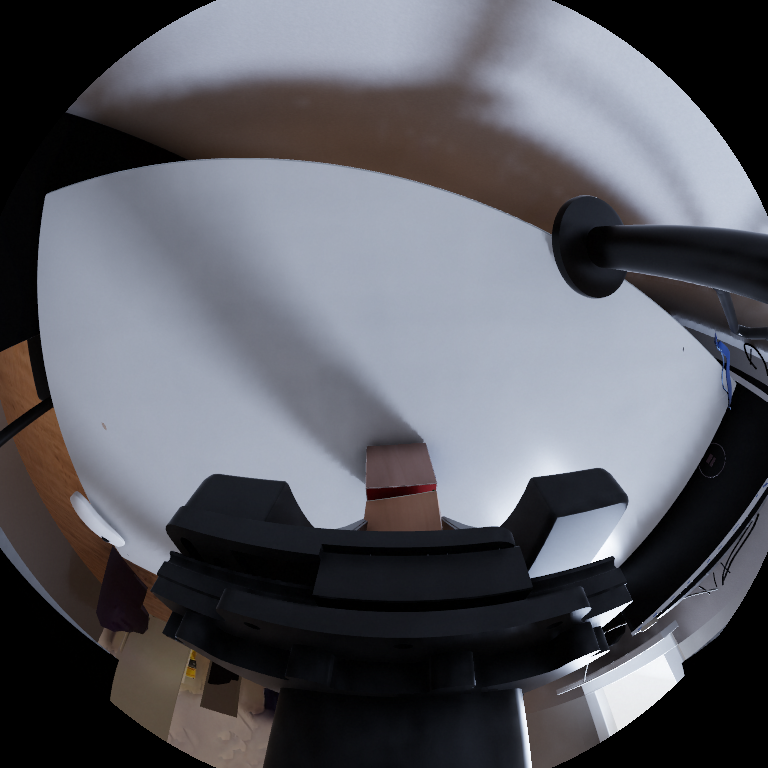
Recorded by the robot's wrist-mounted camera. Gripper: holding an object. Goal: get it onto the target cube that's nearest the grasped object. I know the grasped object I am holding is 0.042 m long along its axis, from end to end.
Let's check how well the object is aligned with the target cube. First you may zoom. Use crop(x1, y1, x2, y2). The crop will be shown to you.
crop(330, 420, 470, 560)
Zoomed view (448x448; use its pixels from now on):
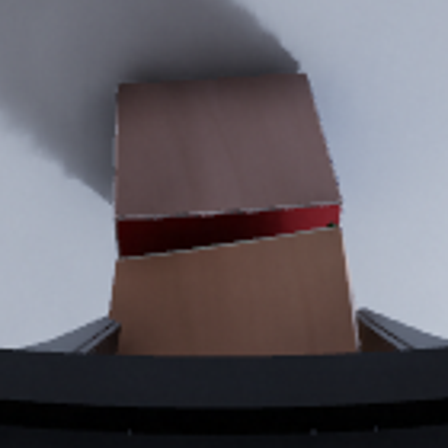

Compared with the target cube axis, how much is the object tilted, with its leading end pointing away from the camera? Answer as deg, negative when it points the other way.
1

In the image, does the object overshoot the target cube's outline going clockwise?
No.

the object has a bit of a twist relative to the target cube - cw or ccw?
ccw

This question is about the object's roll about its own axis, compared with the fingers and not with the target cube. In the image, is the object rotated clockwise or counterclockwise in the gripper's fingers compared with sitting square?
counterclockwise

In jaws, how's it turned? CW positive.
-12°

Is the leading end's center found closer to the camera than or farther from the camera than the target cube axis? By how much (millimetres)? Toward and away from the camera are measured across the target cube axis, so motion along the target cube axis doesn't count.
Closer, 0.2 mm

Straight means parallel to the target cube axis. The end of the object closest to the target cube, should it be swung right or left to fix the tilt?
It should be swung left.

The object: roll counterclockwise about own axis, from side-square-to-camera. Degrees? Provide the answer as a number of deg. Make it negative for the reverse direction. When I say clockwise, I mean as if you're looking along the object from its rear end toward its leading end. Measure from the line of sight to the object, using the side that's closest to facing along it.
10
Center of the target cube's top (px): [230, 288]
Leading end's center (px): [247, 310]
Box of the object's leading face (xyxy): [114, 218, 366, 384]
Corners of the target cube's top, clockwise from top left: [111, 217], [345, 200], [330, 344], [128, 359]
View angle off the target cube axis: 48°
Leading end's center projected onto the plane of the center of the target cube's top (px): [244, 285]
